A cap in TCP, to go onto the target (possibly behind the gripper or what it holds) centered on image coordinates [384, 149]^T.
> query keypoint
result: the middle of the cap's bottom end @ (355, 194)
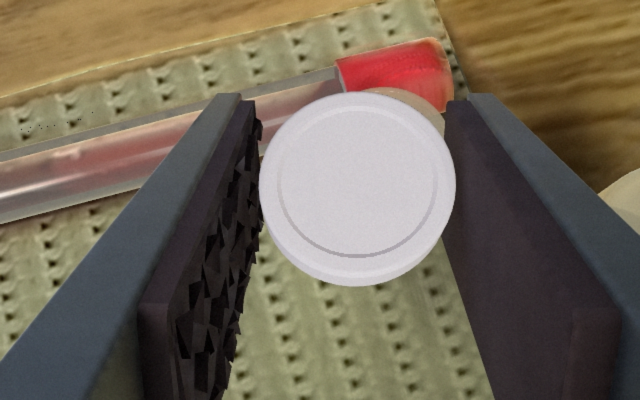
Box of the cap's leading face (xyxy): [262, 108, 449, 286]
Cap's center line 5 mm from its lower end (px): (356, 181)
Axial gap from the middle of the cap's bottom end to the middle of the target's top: 16.8 mm
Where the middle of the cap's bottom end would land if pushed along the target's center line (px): (350, 224)
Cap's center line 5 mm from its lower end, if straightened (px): (357, 182)

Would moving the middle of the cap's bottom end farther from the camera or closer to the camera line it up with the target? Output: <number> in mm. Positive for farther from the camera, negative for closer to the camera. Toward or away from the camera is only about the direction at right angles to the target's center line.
+12.6

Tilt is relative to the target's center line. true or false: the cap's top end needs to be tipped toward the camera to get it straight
true

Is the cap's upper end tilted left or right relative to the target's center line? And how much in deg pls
Left, 2°

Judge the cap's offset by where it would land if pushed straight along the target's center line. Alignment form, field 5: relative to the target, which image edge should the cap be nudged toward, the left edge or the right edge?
Right edge

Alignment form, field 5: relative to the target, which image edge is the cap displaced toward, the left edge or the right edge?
Left edge
